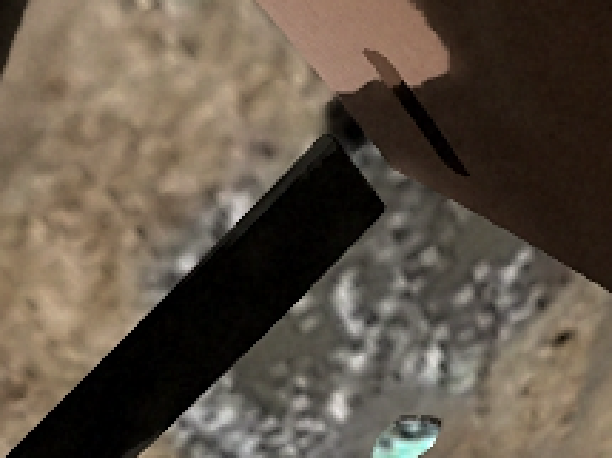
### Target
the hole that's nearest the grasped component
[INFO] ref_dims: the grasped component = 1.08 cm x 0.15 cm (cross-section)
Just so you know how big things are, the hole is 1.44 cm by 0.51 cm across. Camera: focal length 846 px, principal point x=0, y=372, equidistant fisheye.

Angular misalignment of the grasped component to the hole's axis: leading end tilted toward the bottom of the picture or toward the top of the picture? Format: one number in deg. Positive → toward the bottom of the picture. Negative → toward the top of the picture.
-3

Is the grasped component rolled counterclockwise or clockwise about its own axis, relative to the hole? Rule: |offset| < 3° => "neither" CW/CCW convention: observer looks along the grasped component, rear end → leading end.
clockwise

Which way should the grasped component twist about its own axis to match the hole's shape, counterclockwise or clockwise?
counterclockwise

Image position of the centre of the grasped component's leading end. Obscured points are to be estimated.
x=358, y=170

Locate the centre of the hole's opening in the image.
x=417, y=113

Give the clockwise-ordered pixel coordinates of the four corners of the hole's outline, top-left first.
x=358, y=47, x=383, y=52, x=473, y=180, x=446, y=167

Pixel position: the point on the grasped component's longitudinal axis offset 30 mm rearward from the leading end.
x=121, y=410

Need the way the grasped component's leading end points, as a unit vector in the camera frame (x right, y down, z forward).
[0.66, -0.69, -0.29]

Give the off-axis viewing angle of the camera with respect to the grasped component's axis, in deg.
80°

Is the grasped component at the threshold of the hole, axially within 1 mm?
no

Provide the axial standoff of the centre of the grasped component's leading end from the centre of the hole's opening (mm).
8 mm

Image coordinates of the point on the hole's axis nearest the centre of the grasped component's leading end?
x=357, y=169

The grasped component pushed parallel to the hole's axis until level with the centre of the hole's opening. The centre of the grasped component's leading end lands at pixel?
x=418, y=114

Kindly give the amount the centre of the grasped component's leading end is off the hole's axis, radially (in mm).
0 mm
